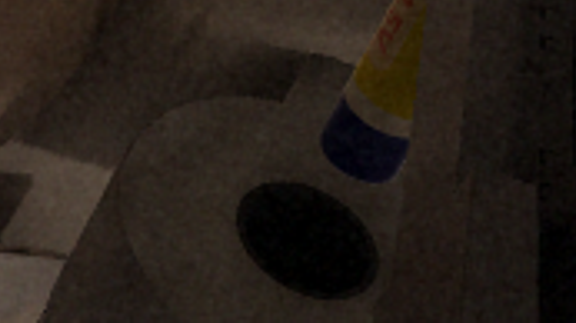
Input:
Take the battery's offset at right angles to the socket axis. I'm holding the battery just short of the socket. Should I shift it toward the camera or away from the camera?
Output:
I should shift it toward the camera.
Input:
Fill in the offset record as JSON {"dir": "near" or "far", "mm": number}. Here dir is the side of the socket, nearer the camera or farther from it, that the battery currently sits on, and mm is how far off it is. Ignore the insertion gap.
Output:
{"dir": "far", "mm": 2.0}
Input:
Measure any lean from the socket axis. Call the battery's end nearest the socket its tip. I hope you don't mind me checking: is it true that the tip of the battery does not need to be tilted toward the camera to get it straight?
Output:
Yes
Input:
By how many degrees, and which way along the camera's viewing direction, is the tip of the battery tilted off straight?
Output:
5° toward the camera
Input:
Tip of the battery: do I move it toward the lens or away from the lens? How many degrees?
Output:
Away from the lens, 5°
